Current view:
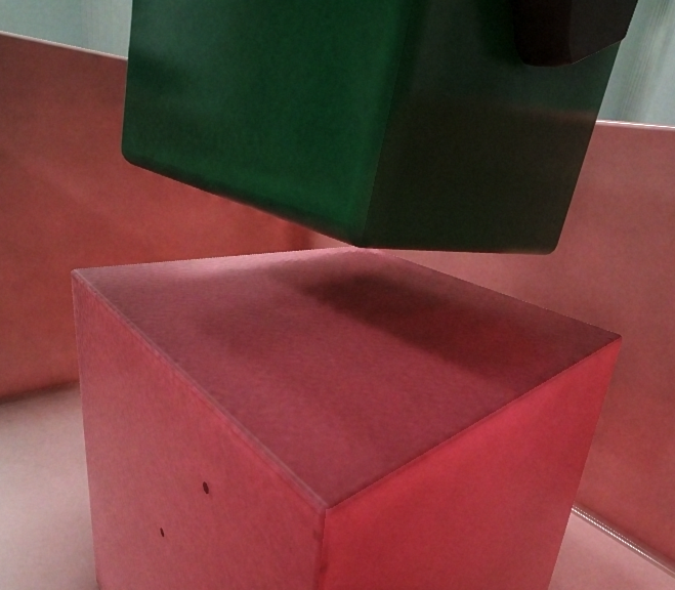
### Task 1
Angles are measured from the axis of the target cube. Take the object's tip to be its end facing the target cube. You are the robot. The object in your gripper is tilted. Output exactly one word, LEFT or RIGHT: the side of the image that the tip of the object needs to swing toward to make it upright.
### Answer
RIGHT
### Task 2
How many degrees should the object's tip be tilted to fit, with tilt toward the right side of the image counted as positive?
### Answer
5°
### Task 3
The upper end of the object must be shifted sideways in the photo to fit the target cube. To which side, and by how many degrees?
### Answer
Left, 5°
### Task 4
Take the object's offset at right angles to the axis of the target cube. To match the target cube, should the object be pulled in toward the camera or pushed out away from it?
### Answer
Pulled in
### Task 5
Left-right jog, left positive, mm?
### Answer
-2.2 mm
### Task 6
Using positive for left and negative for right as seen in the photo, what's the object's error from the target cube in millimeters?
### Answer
+2.2 mm
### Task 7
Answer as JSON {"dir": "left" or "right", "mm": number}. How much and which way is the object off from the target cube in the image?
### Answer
{"dir": "left", "mm": 2.2}
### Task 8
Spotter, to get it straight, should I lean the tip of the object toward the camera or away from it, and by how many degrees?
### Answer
Away from the camera, 3°
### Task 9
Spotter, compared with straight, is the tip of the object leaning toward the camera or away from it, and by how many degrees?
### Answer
Toward the camera, 3°
